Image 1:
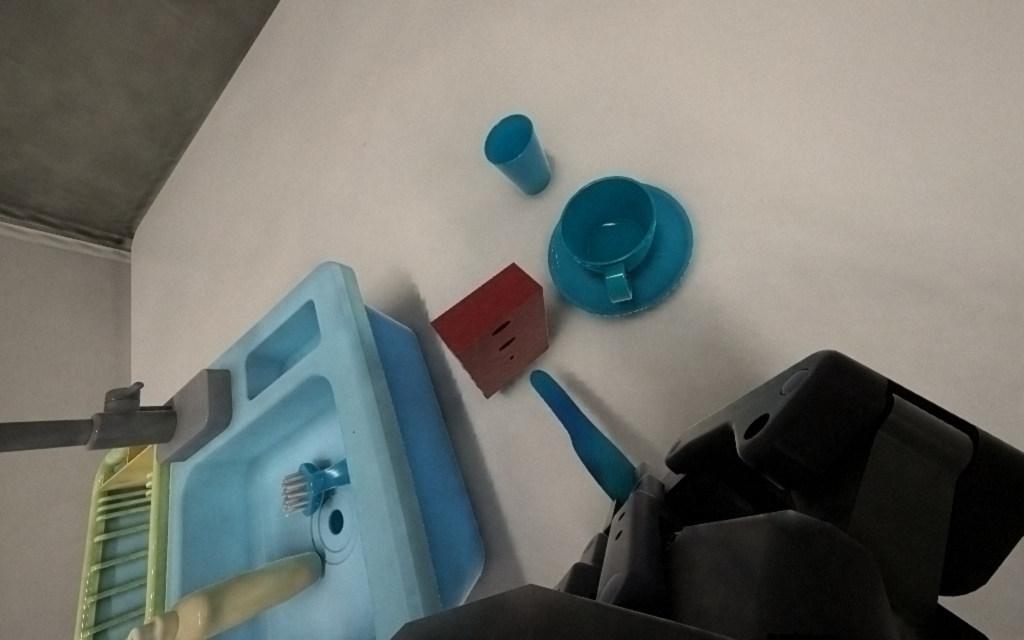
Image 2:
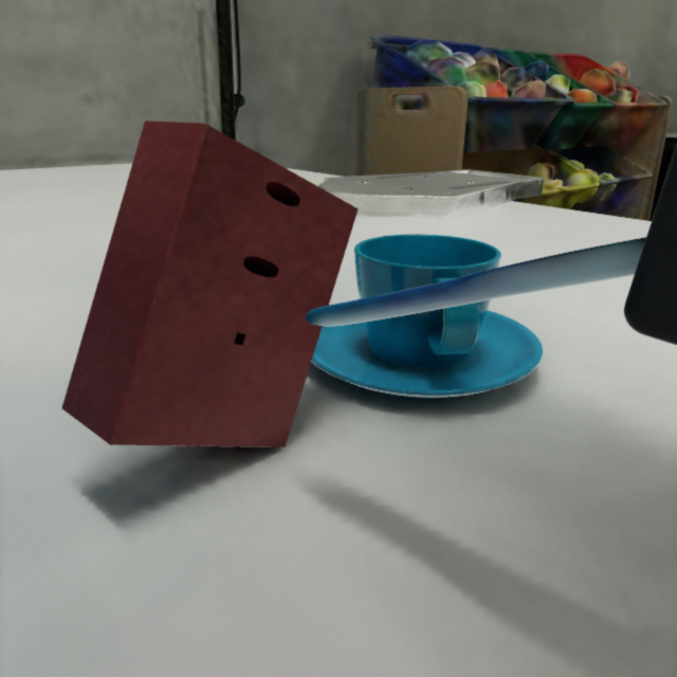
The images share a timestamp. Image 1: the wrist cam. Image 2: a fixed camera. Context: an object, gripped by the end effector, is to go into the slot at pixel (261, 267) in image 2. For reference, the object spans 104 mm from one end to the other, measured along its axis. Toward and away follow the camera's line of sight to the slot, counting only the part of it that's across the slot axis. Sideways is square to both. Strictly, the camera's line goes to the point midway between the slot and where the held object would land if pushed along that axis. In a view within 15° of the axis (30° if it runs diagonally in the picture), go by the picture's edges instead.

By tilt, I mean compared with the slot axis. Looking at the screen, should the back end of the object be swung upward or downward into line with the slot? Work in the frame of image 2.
downward

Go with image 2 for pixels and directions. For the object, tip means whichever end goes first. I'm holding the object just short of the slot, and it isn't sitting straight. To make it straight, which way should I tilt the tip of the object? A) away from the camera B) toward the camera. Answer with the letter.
B

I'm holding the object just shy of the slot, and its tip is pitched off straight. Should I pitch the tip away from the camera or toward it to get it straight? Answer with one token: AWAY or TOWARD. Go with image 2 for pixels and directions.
TOWARD

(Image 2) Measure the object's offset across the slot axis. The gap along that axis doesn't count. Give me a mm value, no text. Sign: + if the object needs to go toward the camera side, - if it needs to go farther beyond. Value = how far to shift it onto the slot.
1.8

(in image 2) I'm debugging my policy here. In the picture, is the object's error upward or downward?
Downward

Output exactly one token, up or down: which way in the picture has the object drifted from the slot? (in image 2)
down
